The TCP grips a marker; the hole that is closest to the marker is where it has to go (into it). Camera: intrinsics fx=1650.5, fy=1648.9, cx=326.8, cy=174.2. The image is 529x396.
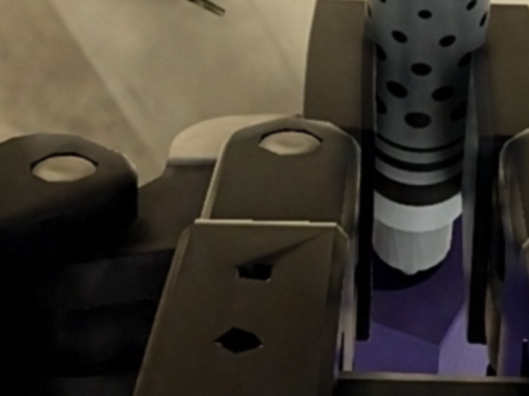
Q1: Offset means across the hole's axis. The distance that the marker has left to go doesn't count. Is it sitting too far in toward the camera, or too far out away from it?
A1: Too far in toward the camera
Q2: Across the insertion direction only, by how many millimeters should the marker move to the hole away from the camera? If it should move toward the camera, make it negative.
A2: +6.2 mm
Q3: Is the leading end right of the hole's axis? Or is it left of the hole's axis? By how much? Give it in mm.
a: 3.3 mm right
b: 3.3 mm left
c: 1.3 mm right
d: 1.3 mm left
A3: a
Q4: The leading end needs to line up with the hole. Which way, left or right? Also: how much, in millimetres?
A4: left, 3.3 mm
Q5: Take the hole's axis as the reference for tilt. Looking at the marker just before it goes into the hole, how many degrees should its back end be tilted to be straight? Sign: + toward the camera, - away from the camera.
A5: -10.5°
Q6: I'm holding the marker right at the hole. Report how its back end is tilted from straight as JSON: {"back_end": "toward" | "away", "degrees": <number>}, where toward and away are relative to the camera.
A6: {"back_end": "toward", "degrees": 10.5}
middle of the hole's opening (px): (384, 246)
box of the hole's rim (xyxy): [322, 204, 445, 290]
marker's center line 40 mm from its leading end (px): (423, 53)
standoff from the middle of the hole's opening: 2.3 mm
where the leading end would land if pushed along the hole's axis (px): (408, 282)
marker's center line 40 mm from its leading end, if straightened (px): (426, 6)
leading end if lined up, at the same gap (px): (384, 233)
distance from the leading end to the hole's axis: 7.0 mm
